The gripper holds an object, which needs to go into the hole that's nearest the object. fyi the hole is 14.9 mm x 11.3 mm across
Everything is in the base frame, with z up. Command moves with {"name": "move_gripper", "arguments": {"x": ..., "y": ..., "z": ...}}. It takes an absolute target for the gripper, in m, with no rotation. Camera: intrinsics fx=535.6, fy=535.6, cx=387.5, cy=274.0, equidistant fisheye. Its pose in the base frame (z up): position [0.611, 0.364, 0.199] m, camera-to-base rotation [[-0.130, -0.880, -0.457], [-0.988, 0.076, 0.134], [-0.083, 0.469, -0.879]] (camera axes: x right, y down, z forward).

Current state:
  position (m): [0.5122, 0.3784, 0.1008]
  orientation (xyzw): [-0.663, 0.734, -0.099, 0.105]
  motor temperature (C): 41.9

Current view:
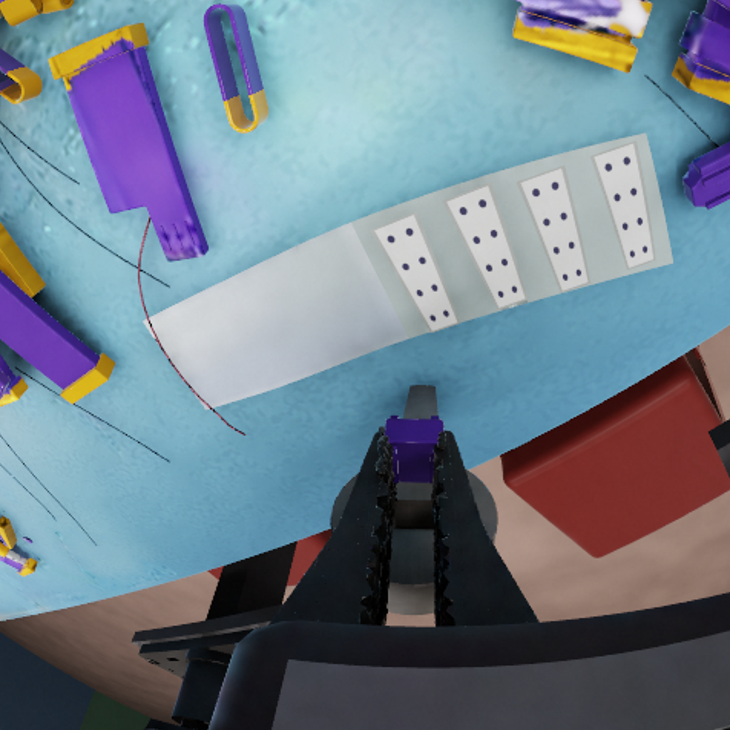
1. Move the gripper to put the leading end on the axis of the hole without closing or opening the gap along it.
{"name": "move_gripper", "arguments": {"x": 0.5122, "y": 0.3789, "z": 0.1002}}
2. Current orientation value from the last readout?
[-0.663, 0.734, -0.099, 0.105]
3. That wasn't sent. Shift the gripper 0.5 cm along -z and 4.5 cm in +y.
{"name": "move_gripper", "arguments": {"x": 0.5122, "y": 0.4234, "z": 0.0958}}
